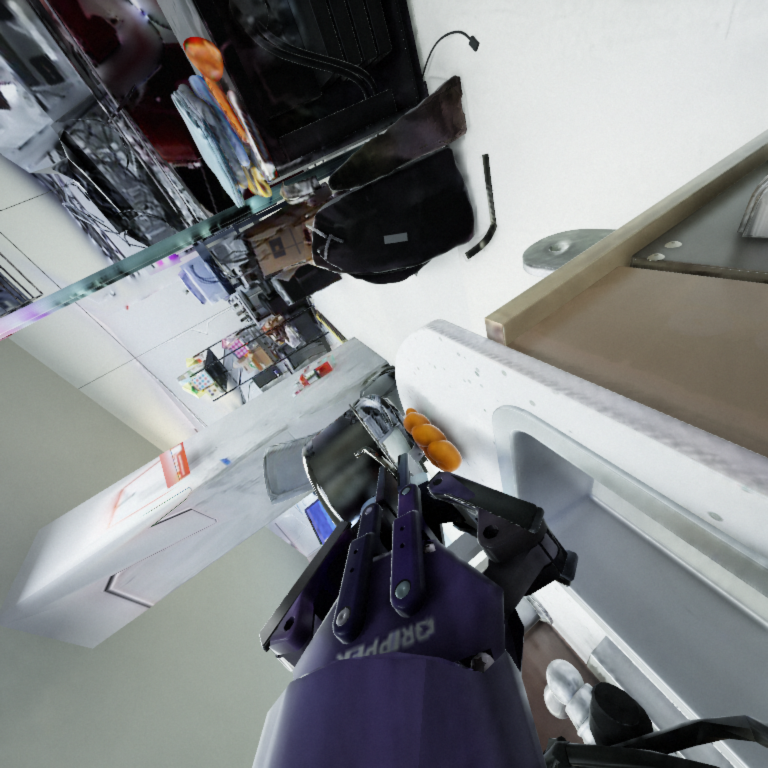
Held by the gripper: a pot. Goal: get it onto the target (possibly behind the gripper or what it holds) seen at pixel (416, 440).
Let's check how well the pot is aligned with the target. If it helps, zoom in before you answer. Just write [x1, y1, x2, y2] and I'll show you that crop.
[260, 380, 470, 590]
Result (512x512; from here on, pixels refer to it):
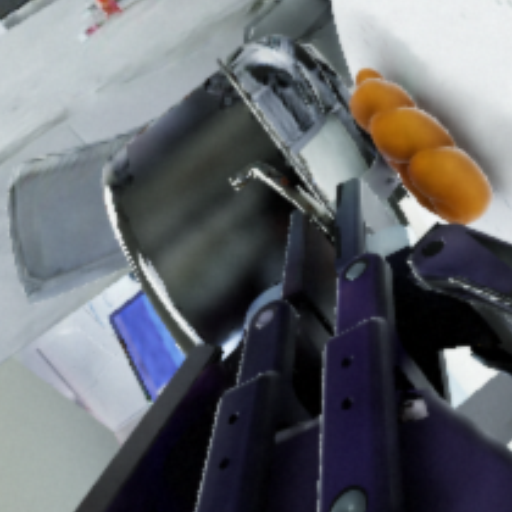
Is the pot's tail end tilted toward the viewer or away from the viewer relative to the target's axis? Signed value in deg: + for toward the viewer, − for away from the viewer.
-3
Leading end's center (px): [320, 198]
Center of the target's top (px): [380, 148]
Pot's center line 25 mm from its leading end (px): [266, 238]
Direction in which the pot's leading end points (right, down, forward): [0.81, -0.57, 0.14]
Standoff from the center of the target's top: 29.8 mm
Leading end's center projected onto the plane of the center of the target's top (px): [383, 151]
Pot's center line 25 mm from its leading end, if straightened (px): [266, 238]
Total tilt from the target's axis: 3°
